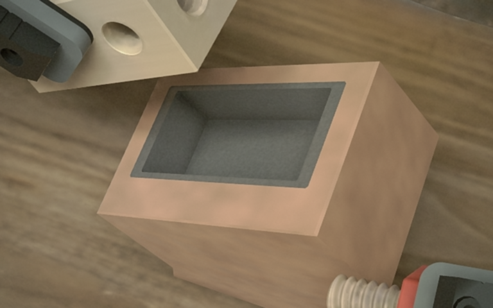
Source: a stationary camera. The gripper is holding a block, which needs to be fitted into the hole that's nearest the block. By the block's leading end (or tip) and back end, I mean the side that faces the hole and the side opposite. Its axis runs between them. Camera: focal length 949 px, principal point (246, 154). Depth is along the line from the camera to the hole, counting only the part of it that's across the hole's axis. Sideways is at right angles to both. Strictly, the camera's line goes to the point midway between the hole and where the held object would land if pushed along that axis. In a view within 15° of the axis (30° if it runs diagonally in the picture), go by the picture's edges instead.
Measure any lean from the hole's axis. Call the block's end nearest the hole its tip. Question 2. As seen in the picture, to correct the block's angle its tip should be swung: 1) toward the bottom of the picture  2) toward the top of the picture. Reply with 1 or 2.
2
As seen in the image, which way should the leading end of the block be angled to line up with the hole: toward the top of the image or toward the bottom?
top
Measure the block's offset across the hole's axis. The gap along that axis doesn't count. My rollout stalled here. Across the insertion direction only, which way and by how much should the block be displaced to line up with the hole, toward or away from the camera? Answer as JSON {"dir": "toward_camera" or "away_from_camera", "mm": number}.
{"dir": "toward_camera", "mm": 10}
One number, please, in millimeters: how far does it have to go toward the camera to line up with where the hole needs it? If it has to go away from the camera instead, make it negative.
+10 mm
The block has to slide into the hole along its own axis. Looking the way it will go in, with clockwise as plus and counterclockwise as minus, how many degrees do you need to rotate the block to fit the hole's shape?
+5.3°
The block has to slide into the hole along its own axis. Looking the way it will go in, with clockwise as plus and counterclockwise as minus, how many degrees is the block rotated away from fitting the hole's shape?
-5.3°
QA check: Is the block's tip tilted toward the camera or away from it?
The tip is tilted 5.8° toward the camera.
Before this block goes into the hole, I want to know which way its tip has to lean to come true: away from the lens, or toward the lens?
Away from the lens
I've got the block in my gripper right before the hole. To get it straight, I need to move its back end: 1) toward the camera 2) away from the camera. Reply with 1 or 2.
1
